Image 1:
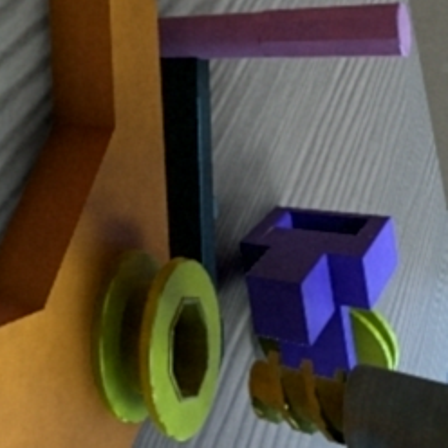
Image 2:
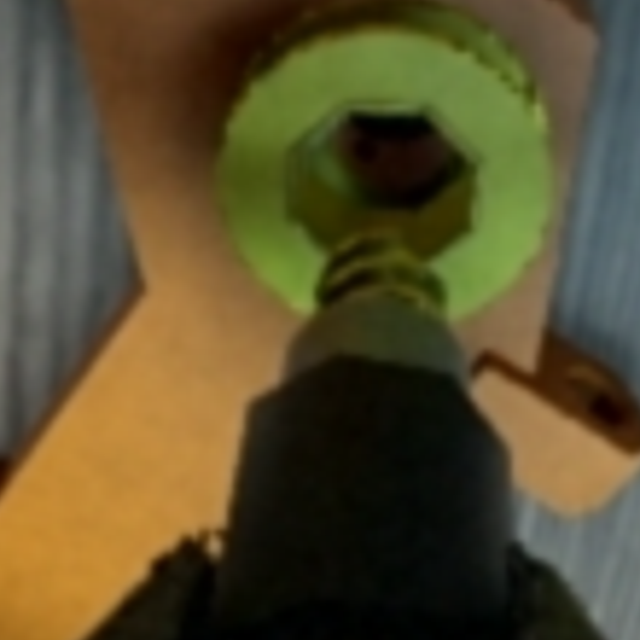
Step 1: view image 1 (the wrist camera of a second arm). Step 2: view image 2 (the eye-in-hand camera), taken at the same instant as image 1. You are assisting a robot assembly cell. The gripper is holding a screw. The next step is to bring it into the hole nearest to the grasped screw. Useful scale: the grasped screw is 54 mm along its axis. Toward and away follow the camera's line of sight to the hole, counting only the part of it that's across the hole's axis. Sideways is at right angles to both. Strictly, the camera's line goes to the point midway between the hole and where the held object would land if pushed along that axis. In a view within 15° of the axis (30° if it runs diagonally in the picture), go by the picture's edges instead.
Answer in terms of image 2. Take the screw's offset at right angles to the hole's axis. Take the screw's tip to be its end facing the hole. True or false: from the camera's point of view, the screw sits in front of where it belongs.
False
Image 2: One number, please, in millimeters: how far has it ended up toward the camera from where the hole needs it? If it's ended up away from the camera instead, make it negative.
-3 mm
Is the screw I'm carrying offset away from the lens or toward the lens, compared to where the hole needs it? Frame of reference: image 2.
It's offset away from the lens.
